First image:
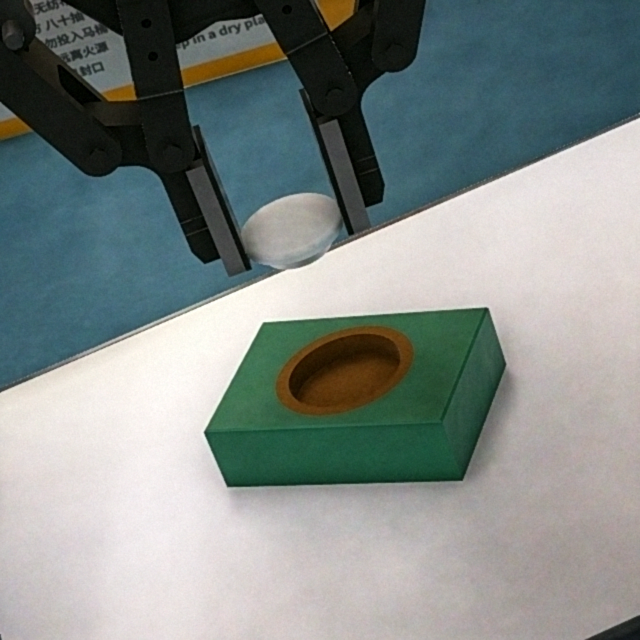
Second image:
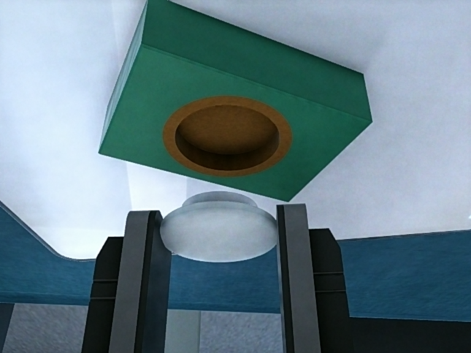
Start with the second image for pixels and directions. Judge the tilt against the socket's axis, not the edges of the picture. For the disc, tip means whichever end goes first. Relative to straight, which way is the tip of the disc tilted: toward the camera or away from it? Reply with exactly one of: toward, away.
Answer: toward
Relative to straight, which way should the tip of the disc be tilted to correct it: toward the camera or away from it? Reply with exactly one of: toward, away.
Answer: away
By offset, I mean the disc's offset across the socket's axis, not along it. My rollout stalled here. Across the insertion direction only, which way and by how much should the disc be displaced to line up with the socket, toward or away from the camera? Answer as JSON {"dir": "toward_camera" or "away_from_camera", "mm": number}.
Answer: {"dir": "away_from_camera", "mm": 14}
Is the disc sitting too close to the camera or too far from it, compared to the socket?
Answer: Too close
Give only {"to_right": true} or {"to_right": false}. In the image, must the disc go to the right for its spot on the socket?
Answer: {"to_right": true}
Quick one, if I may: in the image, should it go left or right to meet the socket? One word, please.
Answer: right
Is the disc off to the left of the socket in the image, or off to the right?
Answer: It's off to the left.
